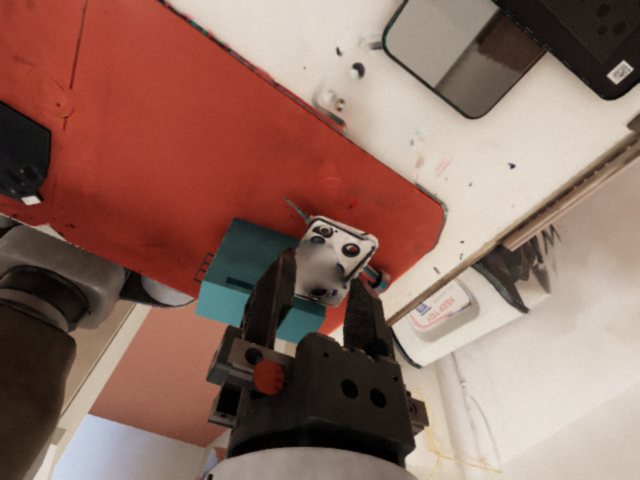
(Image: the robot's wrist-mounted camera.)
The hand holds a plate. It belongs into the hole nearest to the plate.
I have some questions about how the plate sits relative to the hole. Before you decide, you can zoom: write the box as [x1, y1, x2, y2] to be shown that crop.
[170, 130, 430, 390]
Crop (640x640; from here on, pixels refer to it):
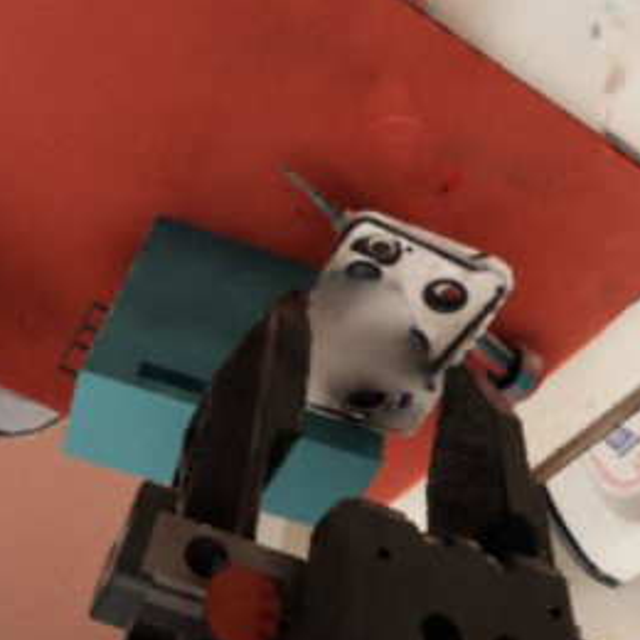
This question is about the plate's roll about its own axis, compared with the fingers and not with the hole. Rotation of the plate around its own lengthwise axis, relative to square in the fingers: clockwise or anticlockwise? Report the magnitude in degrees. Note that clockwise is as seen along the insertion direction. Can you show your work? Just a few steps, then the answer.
Across its leading end, its midline runs from [271, 395] to [402, 435]
Square in the fingers, that would run from [271, 395] to [402, 435]
So it's rolled about 0°
Answer: 0°
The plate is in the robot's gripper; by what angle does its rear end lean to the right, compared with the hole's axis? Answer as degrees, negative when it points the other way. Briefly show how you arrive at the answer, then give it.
Leading end at [338, 415]
50 mm back along its center line: [416, 281]
If it were straight, that would be at [415, 277]
The difference has a component of 2.9 px to the right
At about 4.57 px/mm, that's 2.9 / 4.57 = 0.6 mm
Its rear end leans asin(0.6 / 50) = 1° that way, so its leading end points to the left
Answer: 1
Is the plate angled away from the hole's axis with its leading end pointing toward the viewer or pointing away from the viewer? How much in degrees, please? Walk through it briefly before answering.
Leading end at [338, 415]
50 mm back along its center line: [416, 281]
If it were straight, that would be at [415, 277]
The difference has a component of 3.3 px toward the viewer
At about 2.71 px/mm, that's 3.3 / 2.71 = 1.2 mm
Its rear end leans asin(1.2 / 50) = 1° that way, so its leading end points away from the viewer
Answer: 1° away
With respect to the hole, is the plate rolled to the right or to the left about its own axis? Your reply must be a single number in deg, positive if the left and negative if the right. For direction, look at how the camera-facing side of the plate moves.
-1
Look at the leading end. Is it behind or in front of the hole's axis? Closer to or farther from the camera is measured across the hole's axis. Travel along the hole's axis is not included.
behind
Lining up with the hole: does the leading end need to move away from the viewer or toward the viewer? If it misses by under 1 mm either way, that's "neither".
toward
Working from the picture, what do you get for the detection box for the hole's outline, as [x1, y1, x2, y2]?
[135, 360, 301, 425]
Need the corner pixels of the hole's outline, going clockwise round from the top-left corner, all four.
[141, 360], [301, 410], [299, 425], [135, 374]
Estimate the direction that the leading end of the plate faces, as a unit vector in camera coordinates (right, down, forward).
[-0.37, 0.70, 0.62]
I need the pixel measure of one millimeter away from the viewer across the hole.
3.1
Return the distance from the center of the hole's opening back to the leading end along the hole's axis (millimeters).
1.7
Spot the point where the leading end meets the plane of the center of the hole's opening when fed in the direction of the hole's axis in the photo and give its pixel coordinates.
[335, 419]
